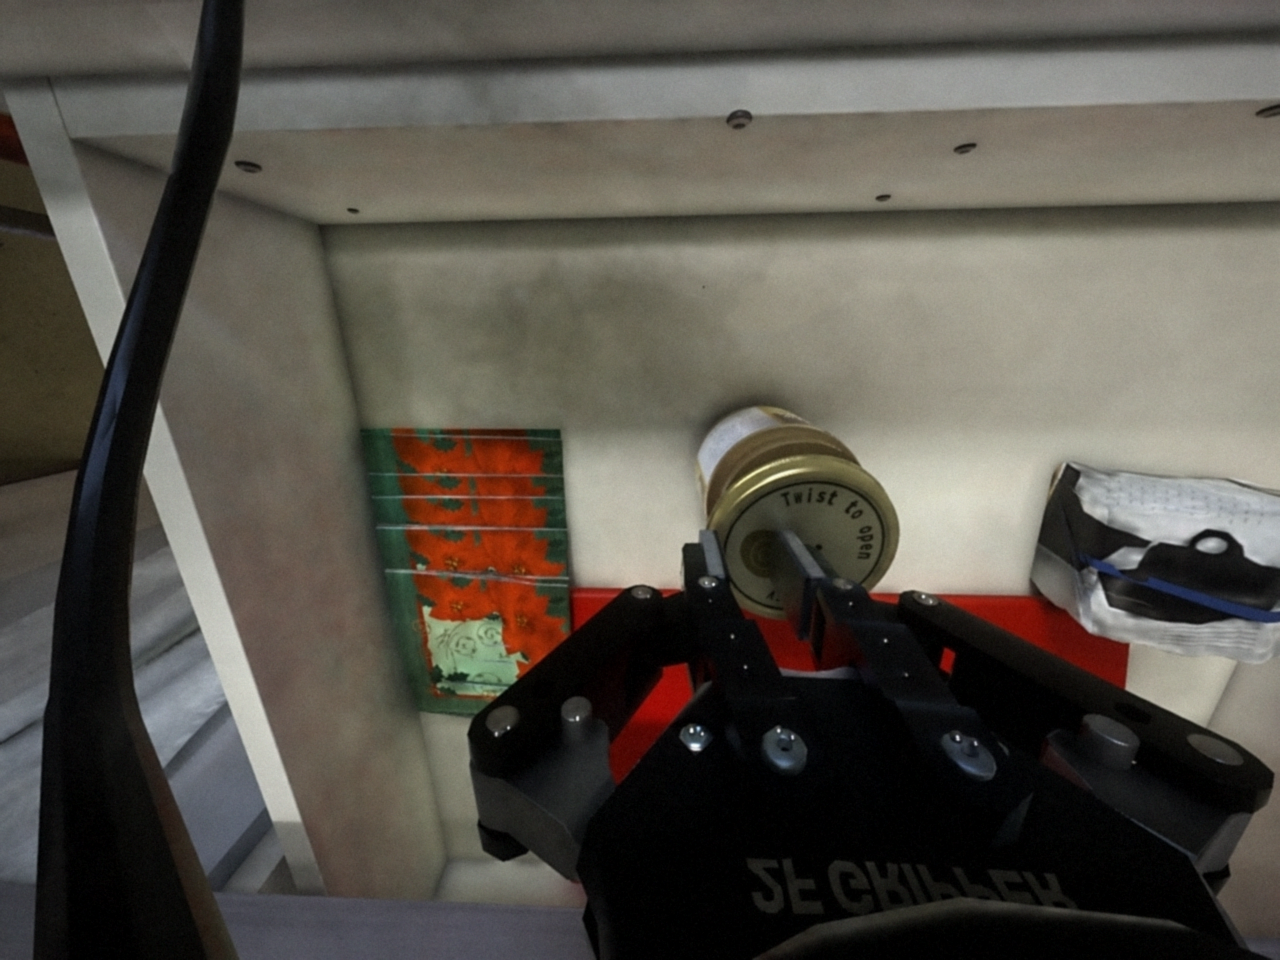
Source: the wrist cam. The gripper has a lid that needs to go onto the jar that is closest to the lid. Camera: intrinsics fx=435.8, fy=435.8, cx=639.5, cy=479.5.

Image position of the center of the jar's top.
(796, 518)
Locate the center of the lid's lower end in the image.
(796, 538)
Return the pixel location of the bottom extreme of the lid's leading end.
(782, 608)
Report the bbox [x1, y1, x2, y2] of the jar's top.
[717, 442, 877, 587]
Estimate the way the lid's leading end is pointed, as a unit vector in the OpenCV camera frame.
[0.03, -0.45, 0.89]
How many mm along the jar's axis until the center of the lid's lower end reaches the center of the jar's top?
13.5 mm
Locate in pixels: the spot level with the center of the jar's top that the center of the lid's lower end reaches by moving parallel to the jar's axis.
(786, 524)
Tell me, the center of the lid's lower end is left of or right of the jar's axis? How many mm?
3.9 mm left
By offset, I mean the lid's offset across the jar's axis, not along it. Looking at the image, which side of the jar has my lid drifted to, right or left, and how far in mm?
Left, 3.9 mm
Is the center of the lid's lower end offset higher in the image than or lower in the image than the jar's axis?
Lower
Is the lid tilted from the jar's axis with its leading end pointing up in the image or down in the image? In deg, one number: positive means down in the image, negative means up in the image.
-9
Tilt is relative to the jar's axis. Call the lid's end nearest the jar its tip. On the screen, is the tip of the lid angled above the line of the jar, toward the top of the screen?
Yes
